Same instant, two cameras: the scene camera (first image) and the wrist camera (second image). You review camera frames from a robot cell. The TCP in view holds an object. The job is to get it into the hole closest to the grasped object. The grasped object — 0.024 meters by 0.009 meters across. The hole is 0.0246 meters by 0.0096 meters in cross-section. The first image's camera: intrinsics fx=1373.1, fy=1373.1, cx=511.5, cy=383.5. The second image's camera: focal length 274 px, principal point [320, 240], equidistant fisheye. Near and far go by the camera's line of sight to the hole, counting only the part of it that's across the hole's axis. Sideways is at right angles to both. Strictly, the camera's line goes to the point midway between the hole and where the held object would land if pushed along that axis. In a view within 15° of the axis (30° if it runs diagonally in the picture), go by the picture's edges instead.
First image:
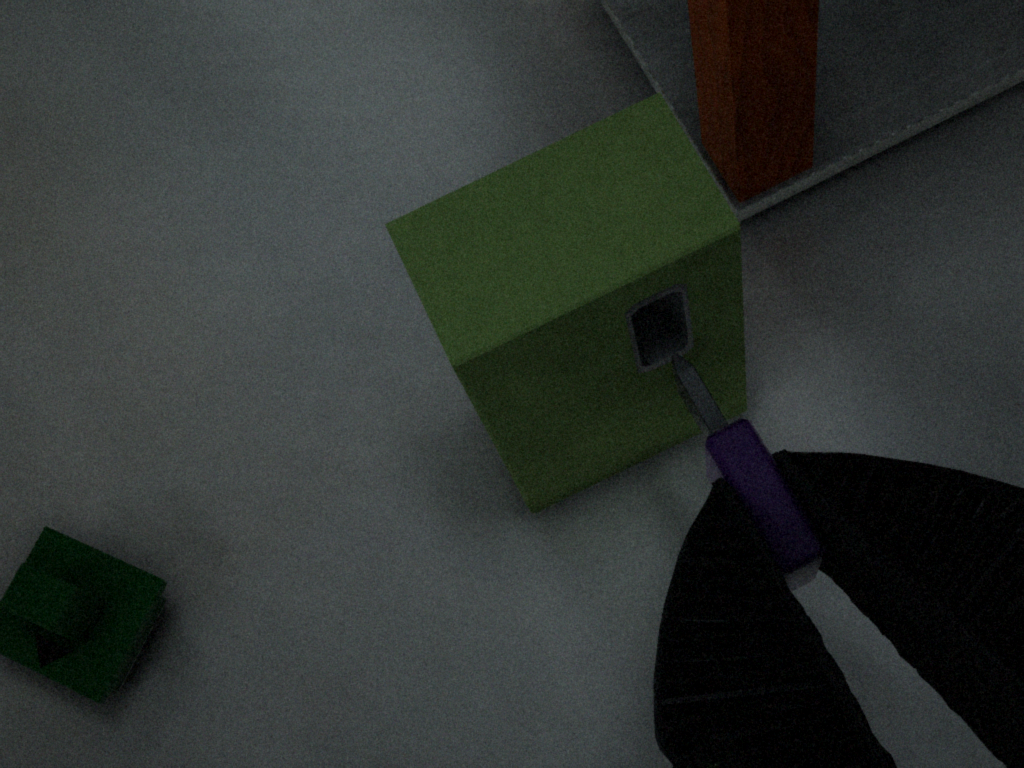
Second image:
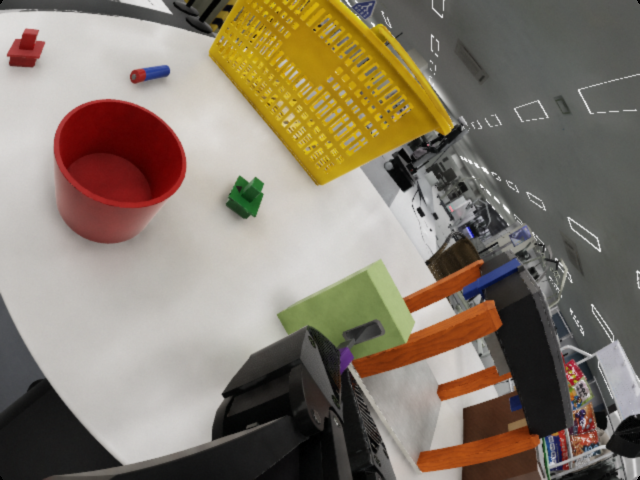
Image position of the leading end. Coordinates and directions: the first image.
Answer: [674, 360]
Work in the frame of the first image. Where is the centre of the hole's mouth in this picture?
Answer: [661, 330]
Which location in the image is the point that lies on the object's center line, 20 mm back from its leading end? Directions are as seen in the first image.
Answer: [729, 453]
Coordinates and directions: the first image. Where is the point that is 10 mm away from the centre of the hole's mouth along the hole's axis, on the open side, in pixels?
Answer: [686, 376]
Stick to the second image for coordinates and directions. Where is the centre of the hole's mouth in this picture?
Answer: [363, 333]
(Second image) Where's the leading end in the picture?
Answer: [350, 340]
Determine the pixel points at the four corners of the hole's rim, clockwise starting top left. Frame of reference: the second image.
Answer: [344, 332], [375, 320], [382, 333], [351, 344]
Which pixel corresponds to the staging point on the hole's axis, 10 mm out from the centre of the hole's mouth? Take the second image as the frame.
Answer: [357, 340]
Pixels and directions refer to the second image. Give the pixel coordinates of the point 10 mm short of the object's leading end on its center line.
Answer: [343, 348]
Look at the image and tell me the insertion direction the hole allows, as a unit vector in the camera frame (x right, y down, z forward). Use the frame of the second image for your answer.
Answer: [0.48, -0.17, 0.86]
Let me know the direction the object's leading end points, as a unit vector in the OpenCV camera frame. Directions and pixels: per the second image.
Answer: [0.52, -0.24, 0.82]
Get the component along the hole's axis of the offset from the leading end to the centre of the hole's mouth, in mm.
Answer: 2.3
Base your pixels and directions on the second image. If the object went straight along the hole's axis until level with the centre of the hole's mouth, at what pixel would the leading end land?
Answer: [351, 338]
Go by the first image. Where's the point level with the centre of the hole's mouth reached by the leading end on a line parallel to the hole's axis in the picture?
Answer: [668, 350]
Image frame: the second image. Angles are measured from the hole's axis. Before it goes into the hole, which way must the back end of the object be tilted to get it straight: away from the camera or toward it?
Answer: The back end must be tilted 5° toward the camera.
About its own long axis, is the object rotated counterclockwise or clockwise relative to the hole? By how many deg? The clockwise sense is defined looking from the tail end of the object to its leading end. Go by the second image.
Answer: 1° counterclockwise
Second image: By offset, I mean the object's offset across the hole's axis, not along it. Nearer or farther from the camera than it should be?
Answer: farther
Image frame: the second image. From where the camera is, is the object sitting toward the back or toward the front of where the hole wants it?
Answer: back
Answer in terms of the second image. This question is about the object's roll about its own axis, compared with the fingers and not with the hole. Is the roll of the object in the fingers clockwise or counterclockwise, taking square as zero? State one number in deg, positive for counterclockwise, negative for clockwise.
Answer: 1
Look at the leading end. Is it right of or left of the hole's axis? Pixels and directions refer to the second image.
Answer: left
